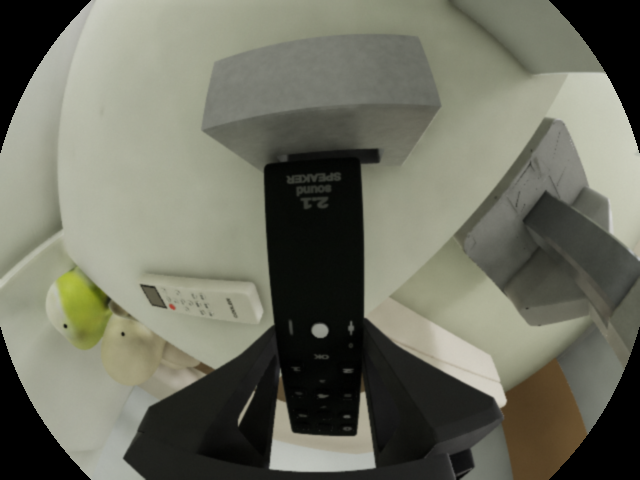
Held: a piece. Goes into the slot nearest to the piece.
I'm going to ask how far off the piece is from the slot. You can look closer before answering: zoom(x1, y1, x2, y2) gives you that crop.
zoom(160, 110, 530, 480)
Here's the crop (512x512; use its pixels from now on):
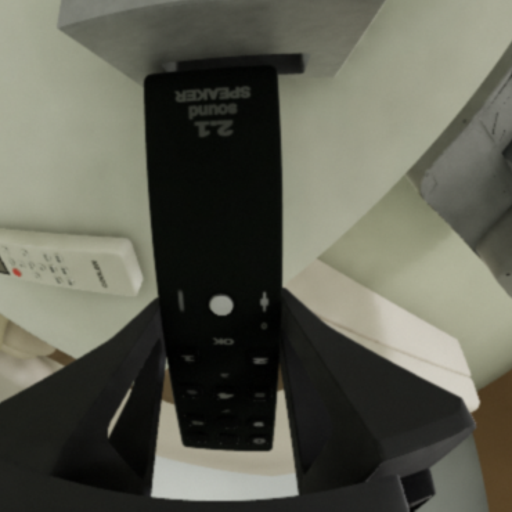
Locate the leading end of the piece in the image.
(211, 72)
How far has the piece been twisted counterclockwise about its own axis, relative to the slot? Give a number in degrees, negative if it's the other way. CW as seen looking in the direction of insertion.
-1.1
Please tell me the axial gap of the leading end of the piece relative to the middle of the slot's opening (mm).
1.5 mm
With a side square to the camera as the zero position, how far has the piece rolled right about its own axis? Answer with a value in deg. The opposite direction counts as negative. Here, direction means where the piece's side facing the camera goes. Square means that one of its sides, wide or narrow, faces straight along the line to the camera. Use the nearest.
-7.8
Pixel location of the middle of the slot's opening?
(237, 67)
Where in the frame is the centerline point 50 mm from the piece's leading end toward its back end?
(218, 231)
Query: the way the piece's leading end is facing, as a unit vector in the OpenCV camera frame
[-0.04, -0.99, -0.10]
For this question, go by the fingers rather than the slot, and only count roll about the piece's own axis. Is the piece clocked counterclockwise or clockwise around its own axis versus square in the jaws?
Counterclockwise
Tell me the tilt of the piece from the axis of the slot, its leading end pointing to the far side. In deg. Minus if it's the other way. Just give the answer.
-5.4
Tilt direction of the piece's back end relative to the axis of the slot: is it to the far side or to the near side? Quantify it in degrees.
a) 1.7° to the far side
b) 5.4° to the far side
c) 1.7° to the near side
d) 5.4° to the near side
b
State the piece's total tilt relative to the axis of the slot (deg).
5.4°
